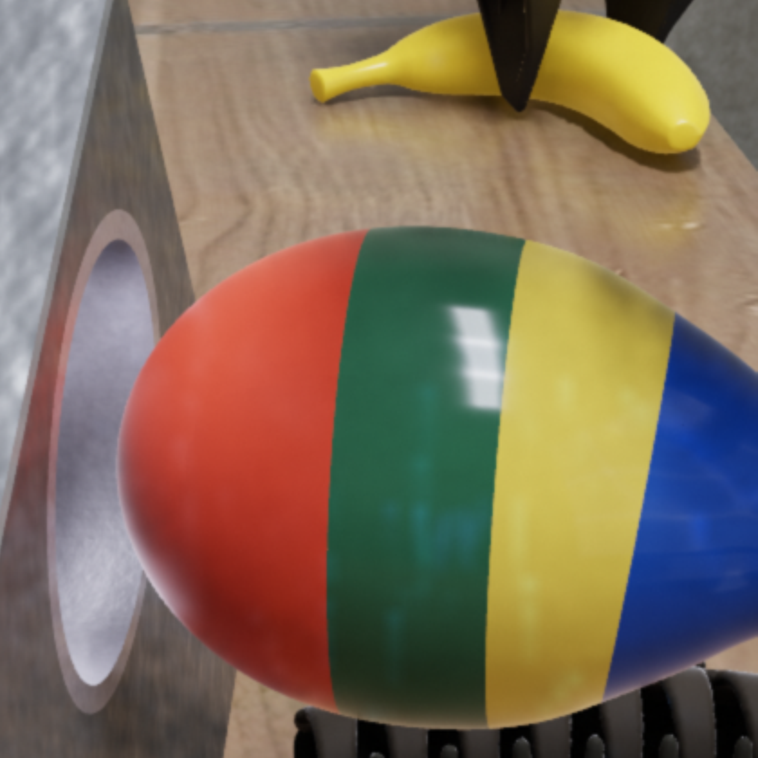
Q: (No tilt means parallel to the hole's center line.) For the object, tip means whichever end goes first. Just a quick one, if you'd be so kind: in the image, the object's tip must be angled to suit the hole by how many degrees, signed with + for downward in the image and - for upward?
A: +3°
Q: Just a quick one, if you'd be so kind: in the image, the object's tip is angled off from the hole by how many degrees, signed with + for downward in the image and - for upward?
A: -3°
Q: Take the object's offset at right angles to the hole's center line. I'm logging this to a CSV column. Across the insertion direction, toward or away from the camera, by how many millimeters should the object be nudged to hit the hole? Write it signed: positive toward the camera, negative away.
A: -4.7
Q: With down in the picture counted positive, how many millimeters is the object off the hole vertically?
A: -2.5 mm
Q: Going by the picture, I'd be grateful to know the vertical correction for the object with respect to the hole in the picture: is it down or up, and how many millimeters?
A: Down, 2.5 mm
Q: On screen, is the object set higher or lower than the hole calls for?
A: higher
